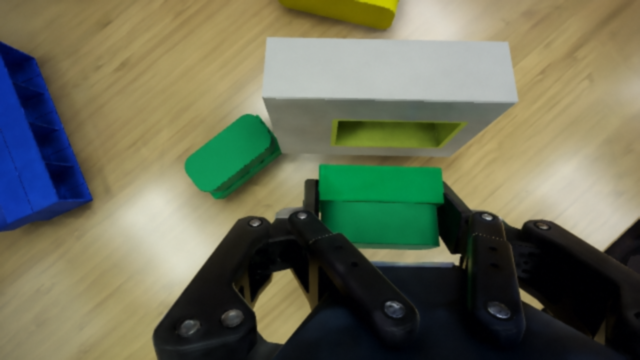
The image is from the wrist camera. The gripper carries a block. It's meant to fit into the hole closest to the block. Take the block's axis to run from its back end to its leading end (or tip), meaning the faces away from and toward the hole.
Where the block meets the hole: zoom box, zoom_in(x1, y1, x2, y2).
zoom_in(180, 30, 460, 310)
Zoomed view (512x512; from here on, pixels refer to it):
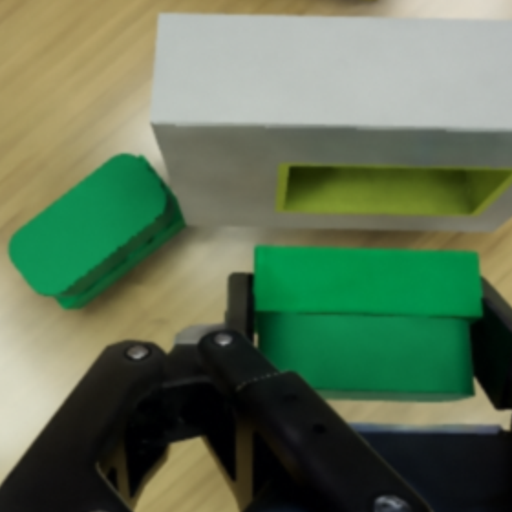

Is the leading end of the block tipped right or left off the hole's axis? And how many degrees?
0 deg

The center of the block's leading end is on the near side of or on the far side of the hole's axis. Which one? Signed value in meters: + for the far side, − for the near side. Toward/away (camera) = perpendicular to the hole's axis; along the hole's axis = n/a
-0.0075

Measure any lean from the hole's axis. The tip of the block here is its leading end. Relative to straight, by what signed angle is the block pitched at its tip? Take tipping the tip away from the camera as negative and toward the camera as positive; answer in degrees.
-2°

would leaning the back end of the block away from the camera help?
yes

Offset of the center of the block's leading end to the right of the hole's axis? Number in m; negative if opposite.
-0.0107
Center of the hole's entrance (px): (388, 192)
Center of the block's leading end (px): (356, 265)
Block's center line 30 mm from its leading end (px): (359, 364)
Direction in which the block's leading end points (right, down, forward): [0.03, -0.95, 0.31]
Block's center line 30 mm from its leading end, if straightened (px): (359, 364)
